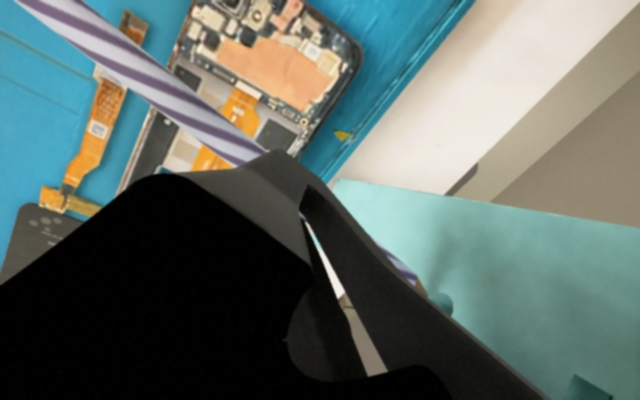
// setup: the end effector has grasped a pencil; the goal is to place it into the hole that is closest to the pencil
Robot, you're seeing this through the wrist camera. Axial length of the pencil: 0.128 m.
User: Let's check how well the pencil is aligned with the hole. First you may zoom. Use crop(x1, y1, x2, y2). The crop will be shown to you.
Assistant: crop(380, 250, 480, 350)
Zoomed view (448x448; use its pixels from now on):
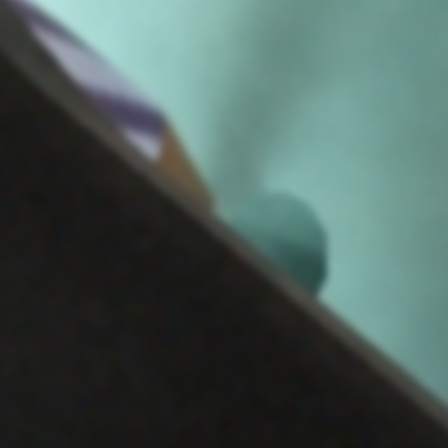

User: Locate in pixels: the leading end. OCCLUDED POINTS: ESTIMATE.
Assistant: (196, 209)

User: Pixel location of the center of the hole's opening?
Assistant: (269, 261)

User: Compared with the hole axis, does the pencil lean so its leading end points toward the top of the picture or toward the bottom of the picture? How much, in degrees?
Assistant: down, 12°

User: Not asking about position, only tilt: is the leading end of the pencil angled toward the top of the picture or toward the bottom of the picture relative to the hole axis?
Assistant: down

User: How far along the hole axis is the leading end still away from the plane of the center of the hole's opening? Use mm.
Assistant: 2.9 mm

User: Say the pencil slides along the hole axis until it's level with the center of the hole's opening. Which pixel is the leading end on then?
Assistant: (227, 222)

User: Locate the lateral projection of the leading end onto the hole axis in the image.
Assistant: (237, 248)

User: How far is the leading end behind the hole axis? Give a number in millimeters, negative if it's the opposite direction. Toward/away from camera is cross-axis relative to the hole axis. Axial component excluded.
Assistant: +4.3

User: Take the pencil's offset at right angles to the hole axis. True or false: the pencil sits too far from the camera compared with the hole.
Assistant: True

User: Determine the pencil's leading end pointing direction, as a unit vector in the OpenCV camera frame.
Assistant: [0.72, 0.59, 0.37]
